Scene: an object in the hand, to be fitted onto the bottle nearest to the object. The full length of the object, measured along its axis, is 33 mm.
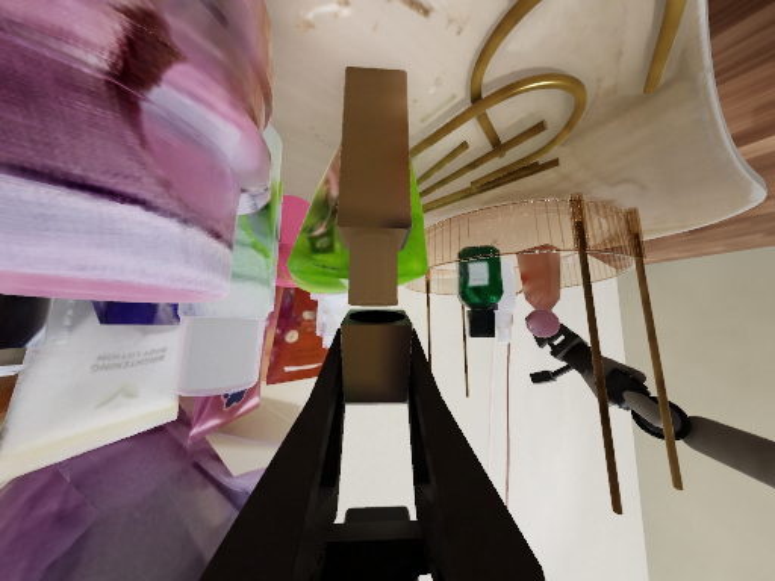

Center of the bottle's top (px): (373, 304)
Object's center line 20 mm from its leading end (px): (376, 359)
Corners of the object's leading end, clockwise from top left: (349, 308), (404, 309), (413, 325), (339, 325)
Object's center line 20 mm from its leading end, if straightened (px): (376, 363)
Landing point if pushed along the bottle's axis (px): (377, 304)
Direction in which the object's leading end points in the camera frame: [0.02, -0.99, -0.11]
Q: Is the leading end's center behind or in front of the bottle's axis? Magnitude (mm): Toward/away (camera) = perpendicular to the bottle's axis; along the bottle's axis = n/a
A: Unclear from this view: somewhere between 11.0 mm in front and 19.0 mm behind. A closer look or another angle would help.
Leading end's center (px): (376, 315)
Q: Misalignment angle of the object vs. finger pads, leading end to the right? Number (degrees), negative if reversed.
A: 1
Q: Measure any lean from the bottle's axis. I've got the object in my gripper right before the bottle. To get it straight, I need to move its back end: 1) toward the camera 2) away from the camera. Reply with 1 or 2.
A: 1
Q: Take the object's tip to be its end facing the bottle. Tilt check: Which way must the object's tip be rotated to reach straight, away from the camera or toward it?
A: The tip must be rotated 16° away from the camera.
